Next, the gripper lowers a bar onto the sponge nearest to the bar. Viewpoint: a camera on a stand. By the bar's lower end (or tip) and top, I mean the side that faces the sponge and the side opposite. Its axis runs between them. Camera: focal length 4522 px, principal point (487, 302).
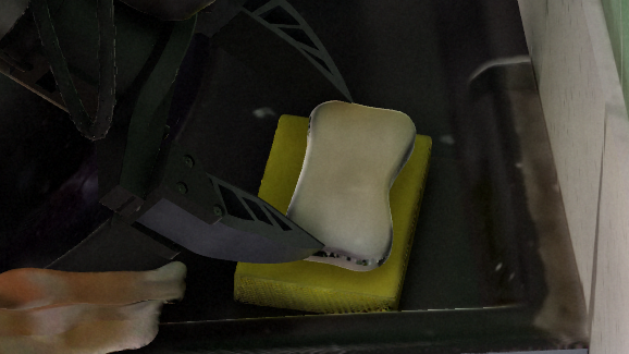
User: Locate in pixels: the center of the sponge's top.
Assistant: (336, 202)
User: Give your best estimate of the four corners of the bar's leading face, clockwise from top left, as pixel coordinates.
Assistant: (315, 117), (413, 135), (381, 277), (280, 258)
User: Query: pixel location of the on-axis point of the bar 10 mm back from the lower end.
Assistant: (349, 181)
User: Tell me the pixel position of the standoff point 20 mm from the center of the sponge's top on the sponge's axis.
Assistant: (337, 169)
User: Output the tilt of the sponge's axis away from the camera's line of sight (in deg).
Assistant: 47°
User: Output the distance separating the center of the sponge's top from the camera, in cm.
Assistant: 199.2 cm
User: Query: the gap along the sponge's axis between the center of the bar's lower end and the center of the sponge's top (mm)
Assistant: 8.9 mm
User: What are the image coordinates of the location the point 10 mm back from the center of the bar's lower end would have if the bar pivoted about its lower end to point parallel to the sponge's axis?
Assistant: (348, 179)
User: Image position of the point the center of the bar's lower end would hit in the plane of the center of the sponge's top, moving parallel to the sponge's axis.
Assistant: (347, 211)
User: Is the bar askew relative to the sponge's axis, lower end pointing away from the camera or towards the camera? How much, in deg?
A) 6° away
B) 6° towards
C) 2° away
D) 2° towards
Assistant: A
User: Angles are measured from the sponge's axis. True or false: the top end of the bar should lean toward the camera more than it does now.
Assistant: False
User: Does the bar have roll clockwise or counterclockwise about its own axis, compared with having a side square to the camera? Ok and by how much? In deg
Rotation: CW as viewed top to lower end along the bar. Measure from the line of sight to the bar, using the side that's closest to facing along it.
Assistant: Clockwise, 5°
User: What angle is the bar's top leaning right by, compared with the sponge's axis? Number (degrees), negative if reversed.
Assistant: 3
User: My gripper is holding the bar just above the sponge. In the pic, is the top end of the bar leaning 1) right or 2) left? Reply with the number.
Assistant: 1
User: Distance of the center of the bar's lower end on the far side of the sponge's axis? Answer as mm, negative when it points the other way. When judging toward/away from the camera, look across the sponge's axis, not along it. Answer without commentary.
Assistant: -5.2
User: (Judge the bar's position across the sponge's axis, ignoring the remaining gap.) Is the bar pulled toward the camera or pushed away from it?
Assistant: pulled
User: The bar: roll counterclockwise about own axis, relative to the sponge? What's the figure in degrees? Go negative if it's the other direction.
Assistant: 0
